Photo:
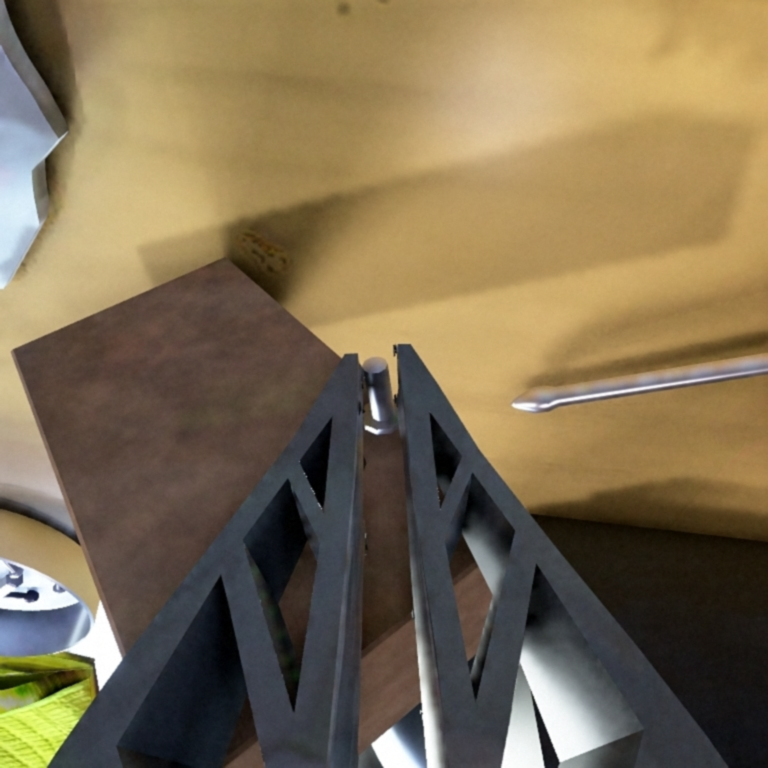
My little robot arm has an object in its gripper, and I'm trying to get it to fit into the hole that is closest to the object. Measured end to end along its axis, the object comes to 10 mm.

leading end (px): (384, 423)
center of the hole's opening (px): (345, 465)
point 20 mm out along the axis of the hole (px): (318, 363)
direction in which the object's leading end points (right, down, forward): [0.11, 0.72, 0.68]
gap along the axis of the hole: 15.6 mm
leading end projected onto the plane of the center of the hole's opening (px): (398, 500)
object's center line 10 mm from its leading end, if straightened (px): (373, 360)

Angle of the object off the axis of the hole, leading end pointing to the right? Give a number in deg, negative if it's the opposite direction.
0

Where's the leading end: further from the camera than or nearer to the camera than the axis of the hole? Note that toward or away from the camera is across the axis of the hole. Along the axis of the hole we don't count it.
nearer

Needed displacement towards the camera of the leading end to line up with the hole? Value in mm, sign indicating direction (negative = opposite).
-8.4

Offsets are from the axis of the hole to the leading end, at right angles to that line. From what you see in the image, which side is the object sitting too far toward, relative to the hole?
The right

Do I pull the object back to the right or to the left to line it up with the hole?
left
